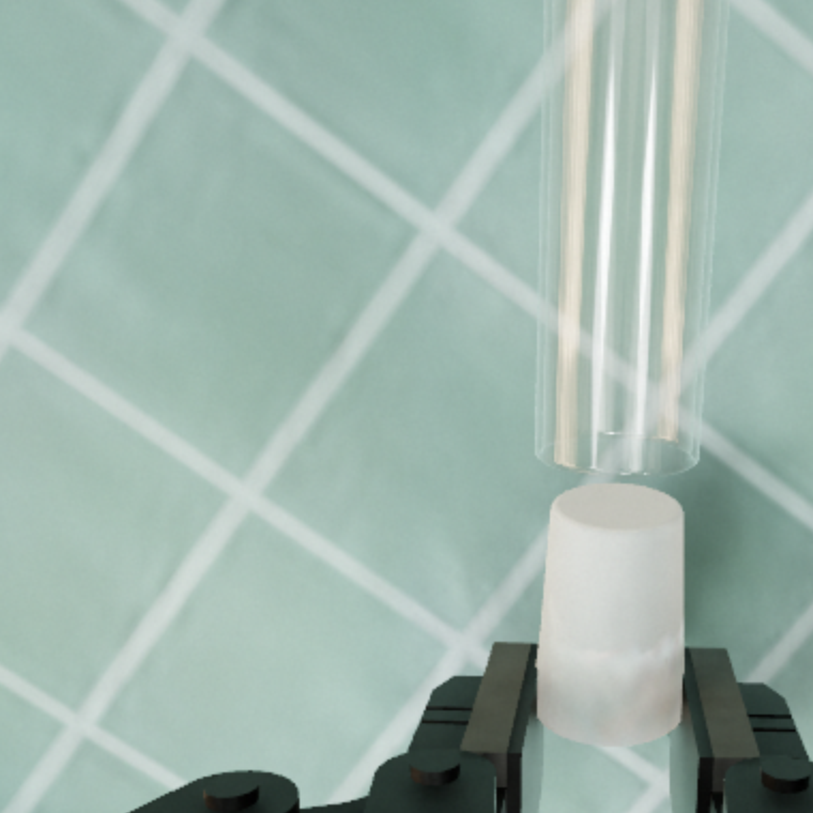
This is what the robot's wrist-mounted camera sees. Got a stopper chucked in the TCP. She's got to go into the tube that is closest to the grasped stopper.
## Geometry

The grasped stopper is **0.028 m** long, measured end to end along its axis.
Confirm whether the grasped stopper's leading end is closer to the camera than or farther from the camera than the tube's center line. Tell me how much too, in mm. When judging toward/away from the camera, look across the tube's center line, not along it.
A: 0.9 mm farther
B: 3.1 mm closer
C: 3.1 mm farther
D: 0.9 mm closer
B
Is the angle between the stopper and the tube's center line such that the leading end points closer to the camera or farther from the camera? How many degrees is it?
5 deg closer
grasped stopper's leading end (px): (617, 504)
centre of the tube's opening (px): (616, 455)
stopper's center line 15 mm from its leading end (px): (612, 616)
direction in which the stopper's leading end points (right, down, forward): [0.04, -0.92, -0.39]
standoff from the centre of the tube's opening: 5.2 mm
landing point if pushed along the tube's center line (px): (619, 462)
